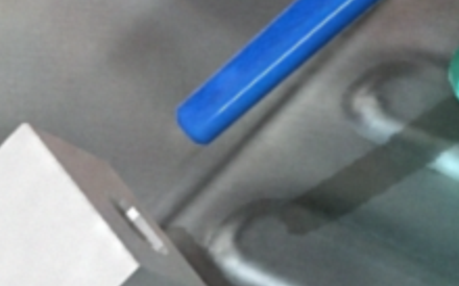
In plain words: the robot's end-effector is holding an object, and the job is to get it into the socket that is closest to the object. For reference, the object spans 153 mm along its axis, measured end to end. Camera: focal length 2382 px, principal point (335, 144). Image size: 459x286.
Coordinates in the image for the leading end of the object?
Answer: (185, 132)
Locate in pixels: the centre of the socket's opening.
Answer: (136, 222)
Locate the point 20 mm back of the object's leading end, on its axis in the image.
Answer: (270, 57)
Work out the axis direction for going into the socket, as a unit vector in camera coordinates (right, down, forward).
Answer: [-0.70, 0.70, 0.13]
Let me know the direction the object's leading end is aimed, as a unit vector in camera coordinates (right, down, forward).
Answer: [-0.75, 0.66, 0.03]
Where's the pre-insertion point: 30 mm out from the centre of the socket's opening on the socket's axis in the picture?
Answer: (255, 103)
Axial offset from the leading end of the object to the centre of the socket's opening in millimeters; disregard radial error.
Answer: 17.2 mm
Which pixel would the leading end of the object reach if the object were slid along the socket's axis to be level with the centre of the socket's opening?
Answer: (118, 201)
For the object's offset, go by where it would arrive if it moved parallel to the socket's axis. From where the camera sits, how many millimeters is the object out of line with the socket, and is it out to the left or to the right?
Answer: 4.9 mm, to the left
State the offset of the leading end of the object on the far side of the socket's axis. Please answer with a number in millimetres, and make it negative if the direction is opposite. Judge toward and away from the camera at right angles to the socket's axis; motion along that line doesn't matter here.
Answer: 2.0
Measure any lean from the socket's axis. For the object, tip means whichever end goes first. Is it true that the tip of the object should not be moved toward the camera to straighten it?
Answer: Yes
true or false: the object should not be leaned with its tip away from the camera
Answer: false
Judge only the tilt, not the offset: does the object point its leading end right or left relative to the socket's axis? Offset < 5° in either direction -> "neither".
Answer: neither
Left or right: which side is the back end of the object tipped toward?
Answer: Right
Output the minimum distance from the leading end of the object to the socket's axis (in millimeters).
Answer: 5.3
